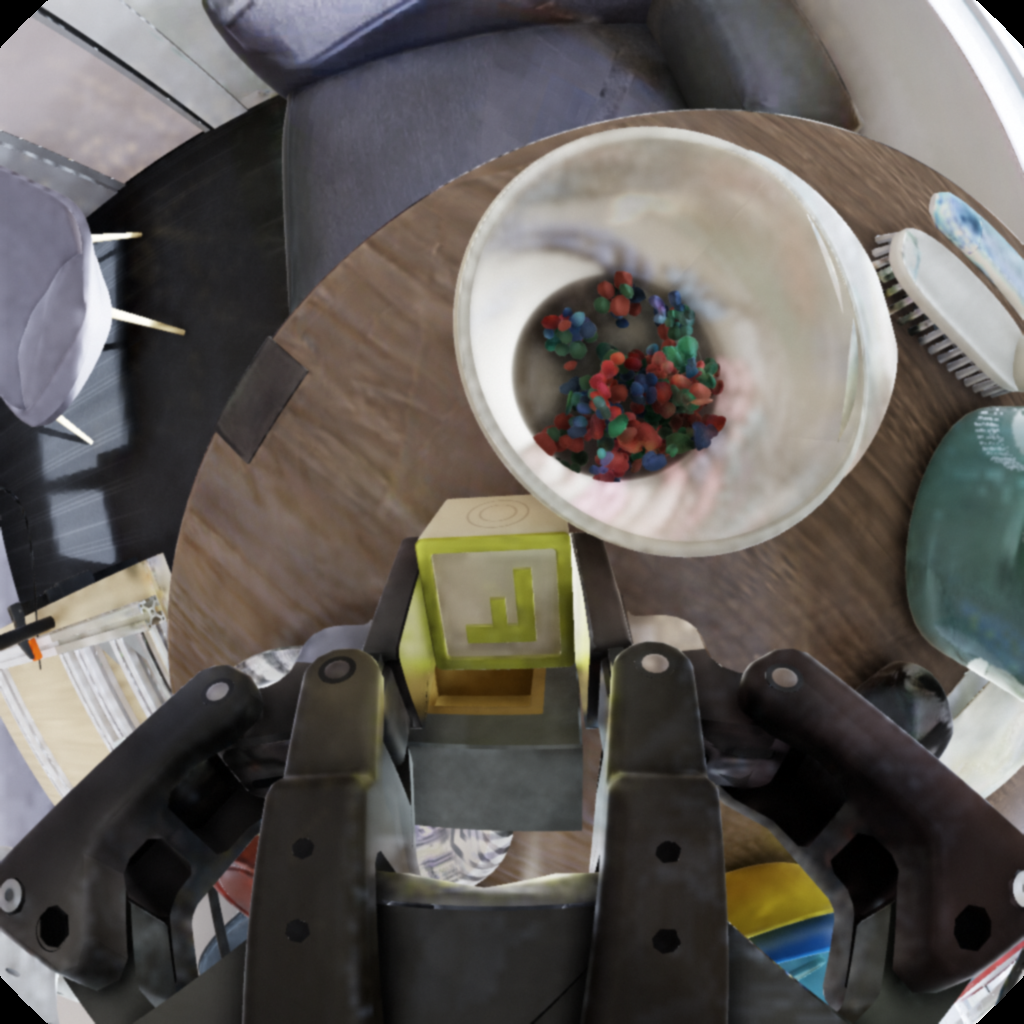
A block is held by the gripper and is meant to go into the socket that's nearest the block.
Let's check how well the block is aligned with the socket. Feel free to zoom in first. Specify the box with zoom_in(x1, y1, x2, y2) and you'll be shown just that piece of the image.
zoom_in(320, 450, 690, 820)
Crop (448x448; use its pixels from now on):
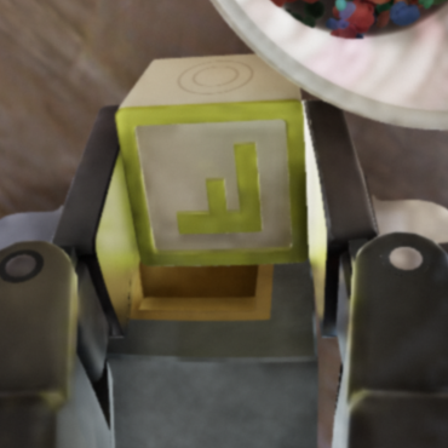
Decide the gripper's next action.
Swing the block's tail end 6 degrees away from the camera, pivoting on its leading end. Move the block 9.6 mm left and 3.3 mm away from the camera. Then push it straight in.
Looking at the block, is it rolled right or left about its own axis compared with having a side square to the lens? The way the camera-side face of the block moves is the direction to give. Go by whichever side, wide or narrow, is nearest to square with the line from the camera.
left
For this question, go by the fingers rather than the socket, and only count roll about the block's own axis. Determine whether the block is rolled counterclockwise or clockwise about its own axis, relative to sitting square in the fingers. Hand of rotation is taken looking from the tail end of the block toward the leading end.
clockwise
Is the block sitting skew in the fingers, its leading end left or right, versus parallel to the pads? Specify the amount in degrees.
1 degree right
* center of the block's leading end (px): [229, 220]
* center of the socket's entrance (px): [185, 268]
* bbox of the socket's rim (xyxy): [92, 232, 262, 310]
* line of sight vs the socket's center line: 61 degrees
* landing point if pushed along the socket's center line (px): [233, 271]
